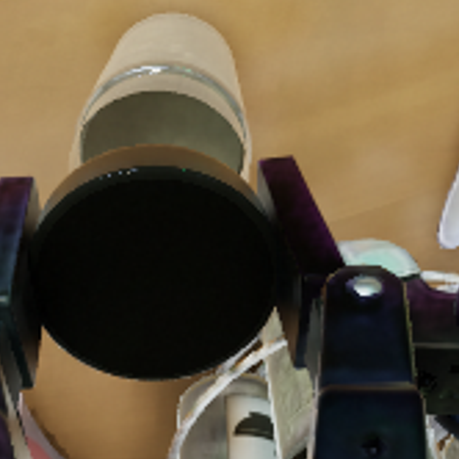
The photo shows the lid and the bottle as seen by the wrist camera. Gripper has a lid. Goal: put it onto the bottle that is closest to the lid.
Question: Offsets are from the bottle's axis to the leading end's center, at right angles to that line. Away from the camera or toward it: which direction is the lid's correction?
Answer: Toward the camera.
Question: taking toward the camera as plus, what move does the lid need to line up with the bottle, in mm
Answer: +6.6 mm
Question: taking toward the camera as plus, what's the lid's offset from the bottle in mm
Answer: -6.6 mm
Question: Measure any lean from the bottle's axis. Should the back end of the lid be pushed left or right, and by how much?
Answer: Left, 4.2°
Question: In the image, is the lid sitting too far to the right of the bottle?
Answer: Yes
